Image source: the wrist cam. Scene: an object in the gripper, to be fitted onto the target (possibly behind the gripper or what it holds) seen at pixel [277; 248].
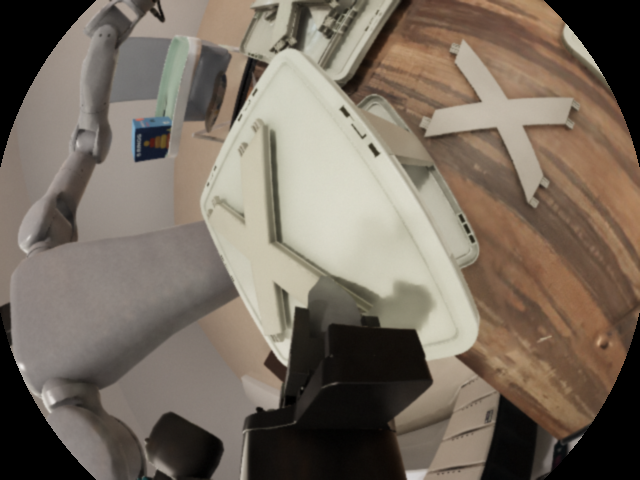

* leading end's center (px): [266, 250]
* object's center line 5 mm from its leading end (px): [262, 252]
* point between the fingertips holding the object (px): [319, 293]
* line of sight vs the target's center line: 53 degrees
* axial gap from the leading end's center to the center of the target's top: 4.8 mm
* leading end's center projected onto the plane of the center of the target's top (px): [270, 248]
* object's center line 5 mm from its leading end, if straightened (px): [262, 252]

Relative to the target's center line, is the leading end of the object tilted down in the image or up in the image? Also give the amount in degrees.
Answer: 1 degree down

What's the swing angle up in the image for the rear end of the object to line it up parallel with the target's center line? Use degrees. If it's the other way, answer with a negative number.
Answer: -1

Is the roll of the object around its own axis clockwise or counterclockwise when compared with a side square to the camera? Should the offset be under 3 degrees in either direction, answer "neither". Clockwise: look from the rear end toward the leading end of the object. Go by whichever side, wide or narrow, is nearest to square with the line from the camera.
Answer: counterclockwise

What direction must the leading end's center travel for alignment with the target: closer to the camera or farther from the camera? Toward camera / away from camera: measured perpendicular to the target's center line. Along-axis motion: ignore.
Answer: closer
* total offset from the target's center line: 10.0 mm
